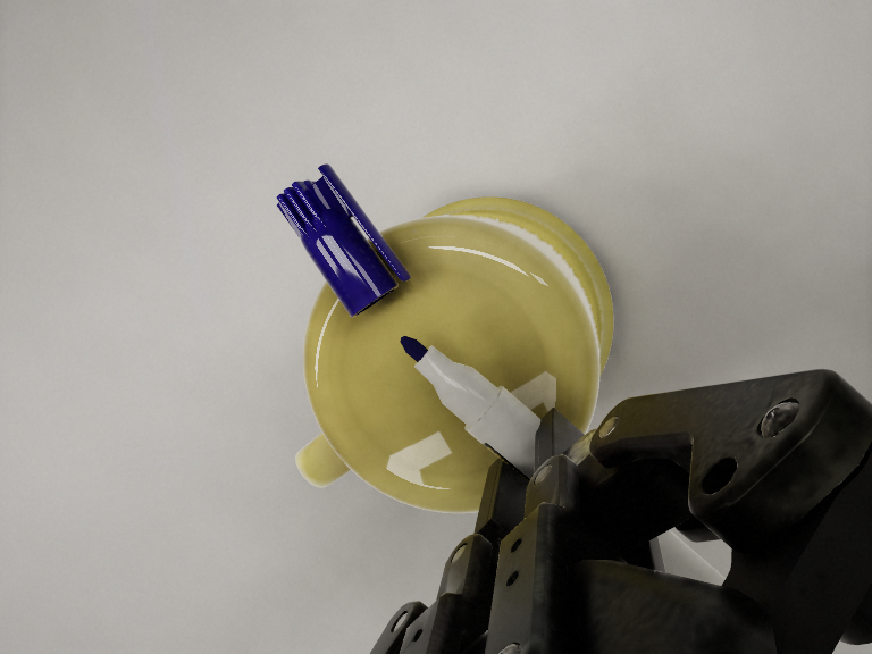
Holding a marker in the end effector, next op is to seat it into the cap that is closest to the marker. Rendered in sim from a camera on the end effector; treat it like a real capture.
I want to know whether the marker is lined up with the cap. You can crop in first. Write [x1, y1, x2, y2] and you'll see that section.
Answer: [310, 270, 500, 460]
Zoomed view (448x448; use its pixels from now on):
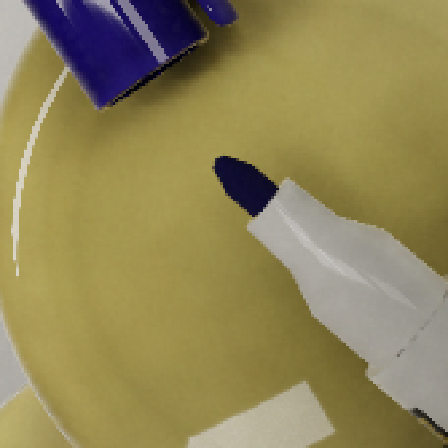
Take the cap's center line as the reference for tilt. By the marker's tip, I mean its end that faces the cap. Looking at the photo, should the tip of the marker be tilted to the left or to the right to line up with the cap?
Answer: To the right.
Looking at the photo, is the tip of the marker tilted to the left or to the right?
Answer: To the left.
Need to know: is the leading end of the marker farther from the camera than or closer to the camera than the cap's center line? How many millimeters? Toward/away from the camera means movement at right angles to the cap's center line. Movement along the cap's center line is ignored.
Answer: Unclear from this view: probably between 23.0 mm closer and 6.0 mm farther. I'd look again from closer, or from another side.
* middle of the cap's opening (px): (154, 74)
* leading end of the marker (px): (214, 158)
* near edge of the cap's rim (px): (153, 72)
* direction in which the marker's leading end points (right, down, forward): [-0.76, -0.65, -0.06]
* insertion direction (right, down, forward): [-0.57, -0.82, -0.03]
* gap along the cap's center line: 11.8 mm
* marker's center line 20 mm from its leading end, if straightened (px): (318, 306)
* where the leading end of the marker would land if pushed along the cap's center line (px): (153, 70)
